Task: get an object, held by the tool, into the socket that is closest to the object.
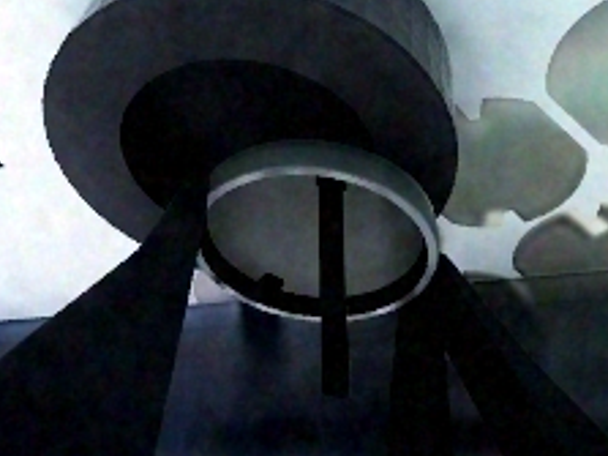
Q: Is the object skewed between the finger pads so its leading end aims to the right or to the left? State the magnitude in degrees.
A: 2° right
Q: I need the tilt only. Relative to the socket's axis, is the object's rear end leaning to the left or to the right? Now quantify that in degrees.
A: 0°
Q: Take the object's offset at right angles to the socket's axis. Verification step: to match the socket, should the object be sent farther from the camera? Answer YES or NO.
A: NO
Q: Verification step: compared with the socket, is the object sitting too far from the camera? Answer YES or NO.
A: YES
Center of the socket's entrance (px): [248, 162]
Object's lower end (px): [316, 217]
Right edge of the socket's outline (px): [374, 185]
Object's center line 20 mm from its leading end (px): [305, 304]
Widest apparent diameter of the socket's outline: 261 px
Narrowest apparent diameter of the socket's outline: 179 px
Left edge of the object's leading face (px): [203, 196]
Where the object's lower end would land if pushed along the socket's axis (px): [317, 206]
